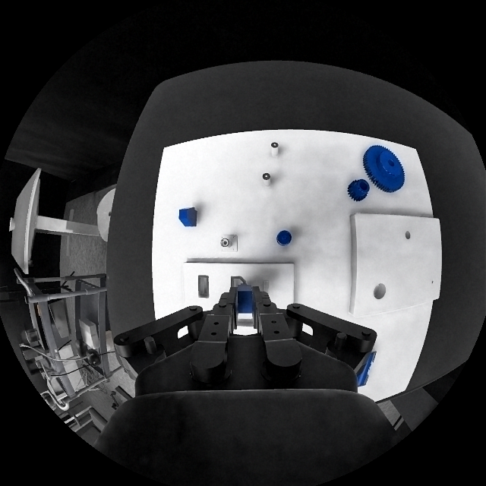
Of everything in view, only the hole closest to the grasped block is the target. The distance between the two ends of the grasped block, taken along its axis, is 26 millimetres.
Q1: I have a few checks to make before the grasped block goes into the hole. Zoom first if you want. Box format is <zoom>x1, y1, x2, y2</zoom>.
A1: <zoom>200, 240, 300, 340</zoom>
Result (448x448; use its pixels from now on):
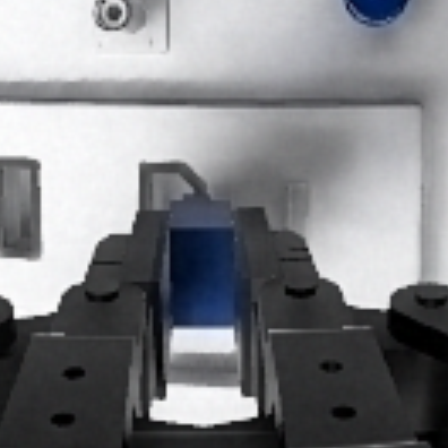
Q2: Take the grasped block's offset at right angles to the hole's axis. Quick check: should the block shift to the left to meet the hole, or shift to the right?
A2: It should shift to the left.
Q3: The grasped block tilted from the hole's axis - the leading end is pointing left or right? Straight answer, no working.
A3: Left
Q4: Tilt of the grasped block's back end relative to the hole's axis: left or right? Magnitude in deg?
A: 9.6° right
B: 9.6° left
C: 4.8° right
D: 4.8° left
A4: A
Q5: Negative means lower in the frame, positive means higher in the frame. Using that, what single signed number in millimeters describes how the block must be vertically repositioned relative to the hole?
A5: +2.5 mm
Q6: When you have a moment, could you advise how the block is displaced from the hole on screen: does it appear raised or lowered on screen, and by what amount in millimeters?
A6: Lowered, 2.5 mm
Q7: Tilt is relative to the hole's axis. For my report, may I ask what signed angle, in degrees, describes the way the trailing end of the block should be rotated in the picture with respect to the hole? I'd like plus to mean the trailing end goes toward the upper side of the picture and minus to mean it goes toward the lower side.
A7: +9.0°
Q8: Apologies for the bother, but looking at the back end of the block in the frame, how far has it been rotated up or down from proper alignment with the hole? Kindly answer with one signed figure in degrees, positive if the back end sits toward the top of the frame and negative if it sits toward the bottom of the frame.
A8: -9.0°
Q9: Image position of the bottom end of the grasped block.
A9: (200, 229)
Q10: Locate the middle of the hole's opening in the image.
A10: (172, 215)
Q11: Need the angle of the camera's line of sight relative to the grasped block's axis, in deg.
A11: 21.0°
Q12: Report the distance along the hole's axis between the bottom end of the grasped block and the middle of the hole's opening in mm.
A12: Hard to tell at this size: probably 0 to 15 mm. A closer look would help.
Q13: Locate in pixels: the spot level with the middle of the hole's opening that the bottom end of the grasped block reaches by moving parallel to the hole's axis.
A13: (203, 227)
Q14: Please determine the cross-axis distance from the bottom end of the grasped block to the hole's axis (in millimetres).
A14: 7.3 mm
